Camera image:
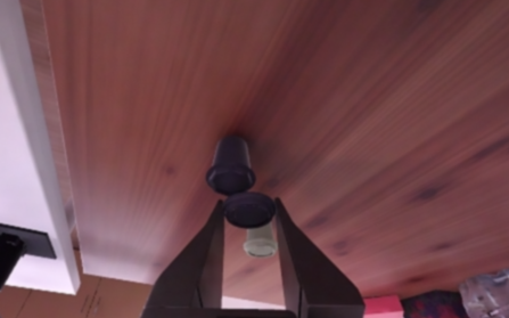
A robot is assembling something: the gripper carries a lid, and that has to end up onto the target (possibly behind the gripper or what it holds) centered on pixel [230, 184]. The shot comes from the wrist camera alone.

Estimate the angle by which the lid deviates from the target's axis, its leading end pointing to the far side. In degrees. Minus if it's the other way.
+1

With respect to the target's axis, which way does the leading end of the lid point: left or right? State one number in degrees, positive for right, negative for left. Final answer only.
0

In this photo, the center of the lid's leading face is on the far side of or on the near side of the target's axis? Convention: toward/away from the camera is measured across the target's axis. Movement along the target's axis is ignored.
Far side

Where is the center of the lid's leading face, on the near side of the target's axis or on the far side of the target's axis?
Far side

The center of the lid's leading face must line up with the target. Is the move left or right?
Left

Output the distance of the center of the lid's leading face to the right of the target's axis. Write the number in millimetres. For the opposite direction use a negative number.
+13.0

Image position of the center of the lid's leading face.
[248, 208]

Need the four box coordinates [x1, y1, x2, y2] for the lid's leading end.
[221, 191, 276, 222]

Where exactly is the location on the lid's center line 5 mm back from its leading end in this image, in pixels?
[249, 214]

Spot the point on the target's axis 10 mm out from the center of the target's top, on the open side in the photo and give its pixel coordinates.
[229, 195]

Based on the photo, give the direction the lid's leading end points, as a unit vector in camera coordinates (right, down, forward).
[0.05, -0.76, 0.65]

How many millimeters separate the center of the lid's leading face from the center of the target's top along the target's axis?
15.8 mm

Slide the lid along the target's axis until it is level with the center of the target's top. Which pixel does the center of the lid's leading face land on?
[248, 189]

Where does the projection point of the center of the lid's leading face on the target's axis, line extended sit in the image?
[229, 203]
